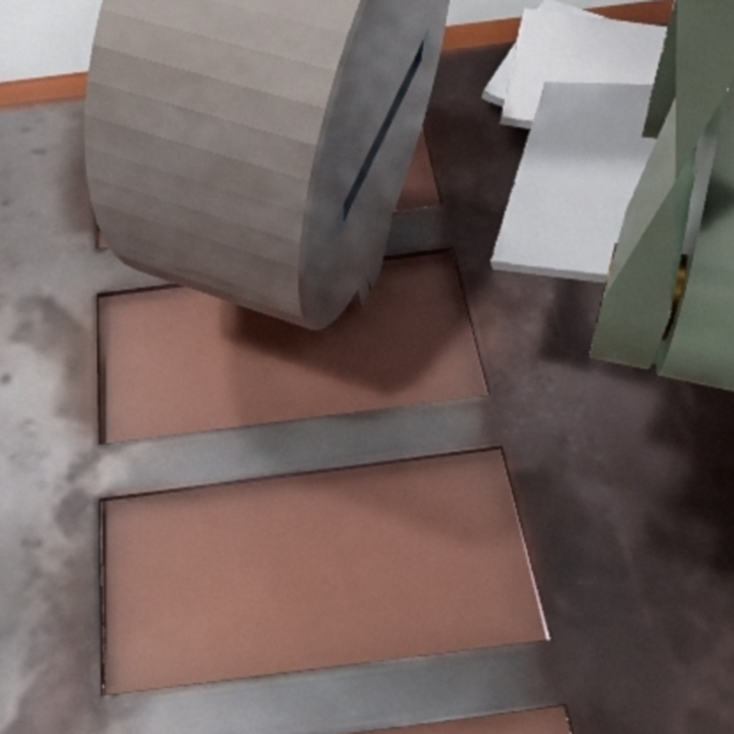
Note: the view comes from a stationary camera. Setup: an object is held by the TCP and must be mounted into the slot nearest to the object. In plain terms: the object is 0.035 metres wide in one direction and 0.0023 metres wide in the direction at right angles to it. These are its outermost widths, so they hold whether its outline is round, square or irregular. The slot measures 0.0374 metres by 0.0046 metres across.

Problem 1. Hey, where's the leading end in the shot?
(519, 171)
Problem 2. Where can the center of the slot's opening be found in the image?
(385, 127)
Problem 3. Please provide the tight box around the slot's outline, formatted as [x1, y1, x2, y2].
[343, 38, 423, 223]
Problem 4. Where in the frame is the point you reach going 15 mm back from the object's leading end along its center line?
(619, 178)
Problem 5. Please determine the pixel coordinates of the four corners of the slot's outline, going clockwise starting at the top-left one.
(423, 38), (421, 59), (343, 223), (343, 204)
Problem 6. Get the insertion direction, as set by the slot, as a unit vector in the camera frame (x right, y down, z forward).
[-0.92, -0.32, 0.22]
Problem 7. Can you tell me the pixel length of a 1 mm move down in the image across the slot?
6.4
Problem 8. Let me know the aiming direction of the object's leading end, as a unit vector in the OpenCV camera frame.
[-0.89, -0.17, 0.43]
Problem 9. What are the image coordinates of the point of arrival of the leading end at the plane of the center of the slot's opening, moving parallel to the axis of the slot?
(384, 134)
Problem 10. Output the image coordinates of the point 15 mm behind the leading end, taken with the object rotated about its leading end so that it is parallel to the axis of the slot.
(614, 198)
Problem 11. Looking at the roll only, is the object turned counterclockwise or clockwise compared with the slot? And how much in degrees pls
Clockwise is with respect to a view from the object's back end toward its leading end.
counterclockwise, 6°
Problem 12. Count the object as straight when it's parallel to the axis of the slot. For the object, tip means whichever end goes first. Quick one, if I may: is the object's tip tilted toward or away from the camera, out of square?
Away
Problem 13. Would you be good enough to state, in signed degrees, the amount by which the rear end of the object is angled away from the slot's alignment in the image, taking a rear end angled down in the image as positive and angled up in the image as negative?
-11°
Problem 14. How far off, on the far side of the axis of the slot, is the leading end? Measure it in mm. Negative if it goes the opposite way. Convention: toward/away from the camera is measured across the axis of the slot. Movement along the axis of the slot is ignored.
1.3
